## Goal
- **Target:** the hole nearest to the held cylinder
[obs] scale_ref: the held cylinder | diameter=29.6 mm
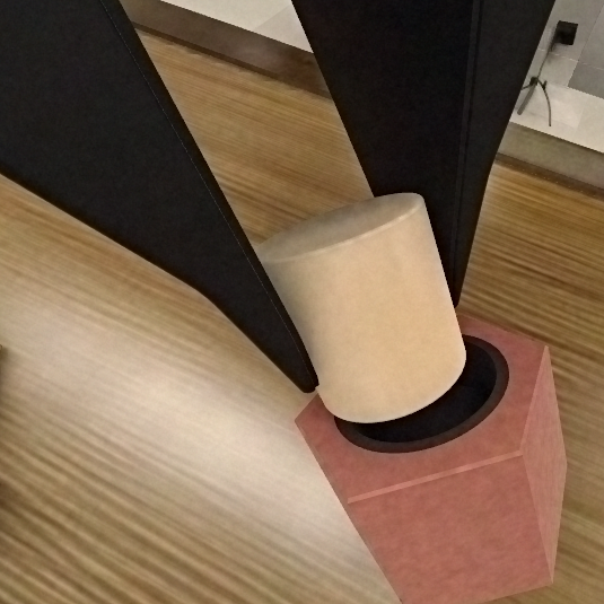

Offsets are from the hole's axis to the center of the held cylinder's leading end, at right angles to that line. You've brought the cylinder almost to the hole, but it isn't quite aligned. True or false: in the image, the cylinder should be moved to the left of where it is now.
False
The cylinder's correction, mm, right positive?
3.9 mm
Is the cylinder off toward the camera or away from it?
toward
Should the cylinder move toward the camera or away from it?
away
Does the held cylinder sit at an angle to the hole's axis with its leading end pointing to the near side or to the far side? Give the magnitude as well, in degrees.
far side, 1°
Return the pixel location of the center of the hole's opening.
(418, 382)
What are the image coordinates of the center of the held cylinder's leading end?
(393, 369)
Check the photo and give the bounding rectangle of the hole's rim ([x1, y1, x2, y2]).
[344, 338, 496, 442]
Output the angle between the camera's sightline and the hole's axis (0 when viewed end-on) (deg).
54°
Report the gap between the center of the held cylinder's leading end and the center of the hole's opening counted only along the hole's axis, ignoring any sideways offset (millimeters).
7.2 mm
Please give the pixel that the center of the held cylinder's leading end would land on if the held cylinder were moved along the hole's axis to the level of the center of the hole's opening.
(403, 397)
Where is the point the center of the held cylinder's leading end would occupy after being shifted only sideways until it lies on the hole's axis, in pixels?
(408, 355)
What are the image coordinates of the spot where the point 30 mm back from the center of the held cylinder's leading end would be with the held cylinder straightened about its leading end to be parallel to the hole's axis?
(337, 224)
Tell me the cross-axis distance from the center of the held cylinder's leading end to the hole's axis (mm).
4.9 mm
